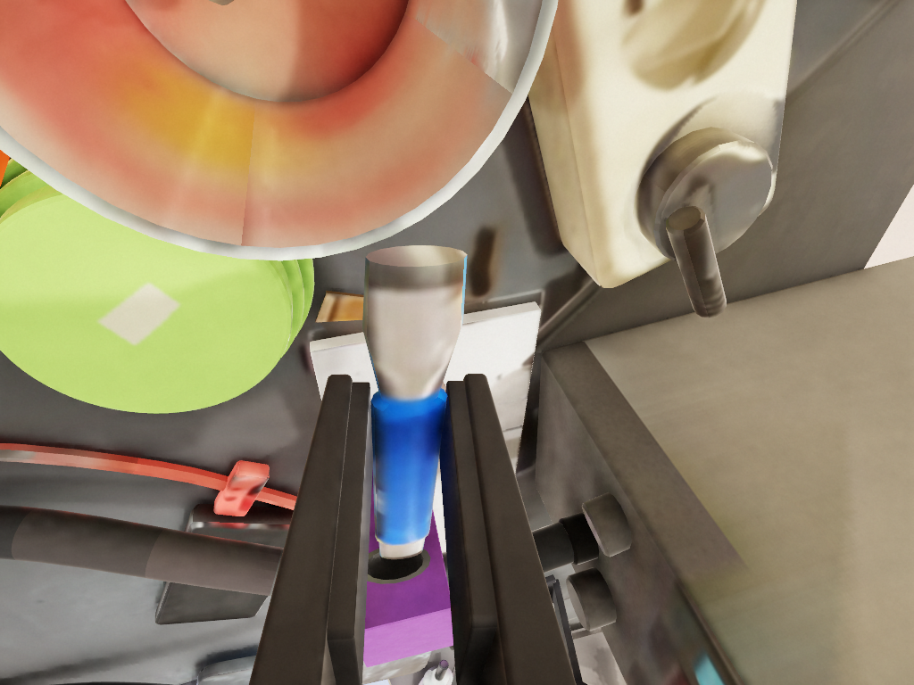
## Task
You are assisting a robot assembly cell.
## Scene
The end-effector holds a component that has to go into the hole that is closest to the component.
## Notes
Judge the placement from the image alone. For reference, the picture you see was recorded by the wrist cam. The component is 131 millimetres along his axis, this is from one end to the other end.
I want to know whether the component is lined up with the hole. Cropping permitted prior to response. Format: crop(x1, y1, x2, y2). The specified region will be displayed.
crop(310, 430, 510, 630)
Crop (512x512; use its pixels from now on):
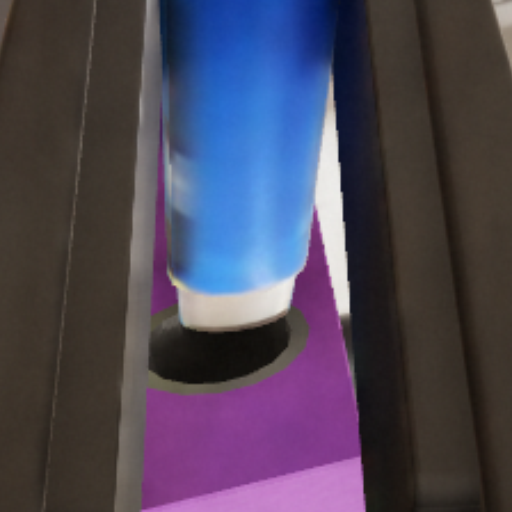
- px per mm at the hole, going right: 8.1
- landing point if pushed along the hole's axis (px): (237, 322)
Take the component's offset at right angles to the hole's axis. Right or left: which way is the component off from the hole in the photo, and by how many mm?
Right, 3 mm
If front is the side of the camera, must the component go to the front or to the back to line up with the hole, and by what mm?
To the front, 2 mm.
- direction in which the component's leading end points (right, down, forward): [-0.10, 0.60, 0.79]
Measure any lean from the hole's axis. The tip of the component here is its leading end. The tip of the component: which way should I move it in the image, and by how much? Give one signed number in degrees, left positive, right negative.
-4°
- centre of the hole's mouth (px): (216, 341)
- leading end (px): (235, 313)
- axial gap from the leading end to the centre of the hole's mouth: 2 mm
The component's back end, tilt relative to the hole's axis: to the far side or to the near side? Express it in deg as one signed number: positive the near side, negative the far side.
14
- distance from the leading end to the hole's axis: 4 mm
